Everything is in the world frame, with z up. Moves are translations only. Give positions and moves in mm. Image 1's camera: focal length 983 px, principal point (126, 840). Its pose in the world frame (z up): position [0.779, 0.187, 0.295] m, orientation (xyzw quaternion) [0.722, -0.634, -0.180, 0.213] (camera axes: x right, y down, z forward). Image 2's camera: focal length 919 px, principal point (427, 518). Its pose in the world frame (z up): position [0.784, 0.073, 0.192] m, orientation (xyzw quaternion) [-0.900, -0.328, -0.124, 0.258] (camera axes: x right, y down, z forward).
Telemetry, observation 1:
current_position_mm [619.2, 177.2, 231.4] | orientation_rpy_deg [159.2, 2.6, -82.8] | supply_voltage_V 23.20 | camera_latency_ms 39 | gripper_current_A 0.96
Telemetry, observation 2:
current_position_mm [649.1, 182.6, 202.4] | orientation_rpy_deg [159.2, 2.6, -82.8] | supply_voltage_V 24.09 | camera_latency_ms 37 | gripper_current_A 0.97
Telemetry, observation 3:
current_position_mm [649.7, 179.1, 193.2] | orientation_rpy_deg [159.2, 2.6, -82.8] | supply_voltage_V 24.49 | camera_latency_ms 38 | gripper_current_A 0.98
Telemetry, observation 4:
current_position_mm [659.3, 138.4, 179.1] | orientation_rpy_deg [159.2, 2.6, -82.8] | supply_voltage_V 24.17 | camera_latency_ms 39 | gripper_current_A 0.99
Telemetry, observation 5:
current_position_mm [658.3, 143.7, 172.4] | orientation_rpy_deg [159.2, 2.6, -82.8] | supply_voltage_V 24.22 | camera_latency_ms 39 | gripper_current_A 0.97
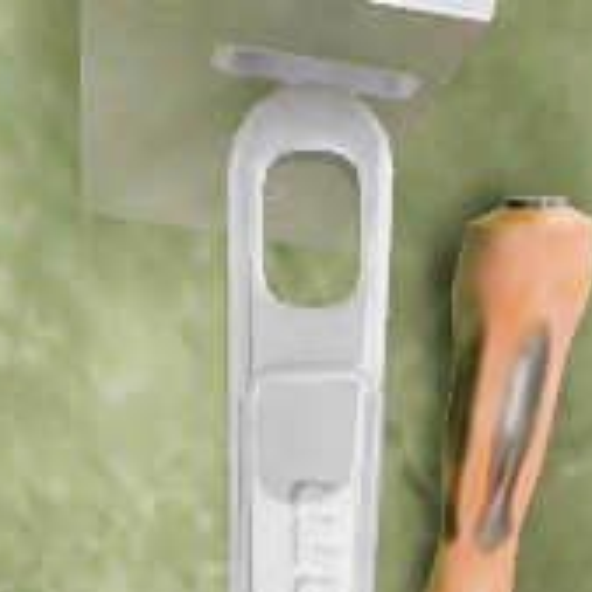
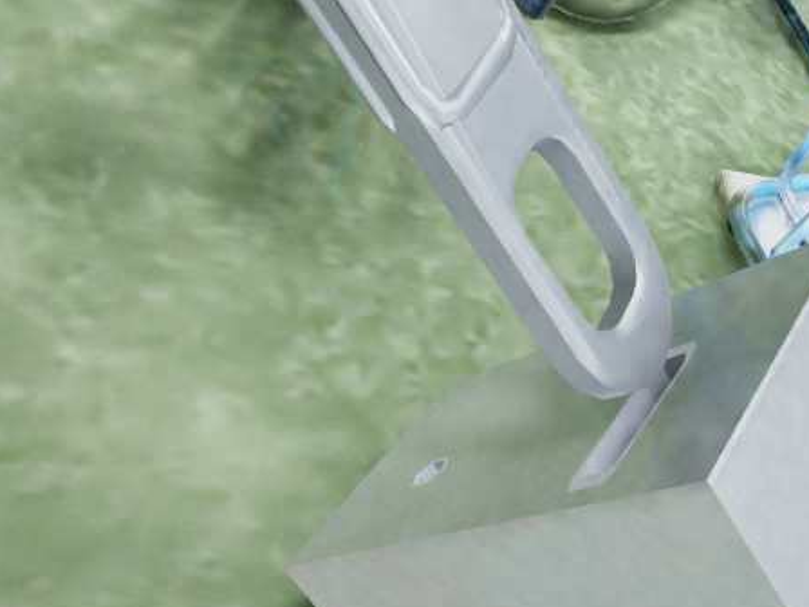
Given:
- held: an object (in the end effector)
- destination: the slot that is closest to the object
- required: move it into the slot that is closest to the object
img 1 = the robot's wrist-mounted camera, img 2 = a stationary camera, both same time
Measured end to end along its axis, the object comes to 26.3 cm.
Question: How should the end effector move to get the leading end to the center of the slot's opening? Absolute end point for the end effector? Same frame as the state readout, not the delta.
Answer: [660.7, 142.5, 166.7]
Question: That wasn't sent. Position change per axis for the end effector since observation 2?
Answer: [9.2, -38.9, -30.0]
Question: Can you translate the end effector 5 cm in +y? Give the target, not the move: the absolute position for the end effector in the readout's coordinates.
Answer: [658.3, 193.7, 172.4]
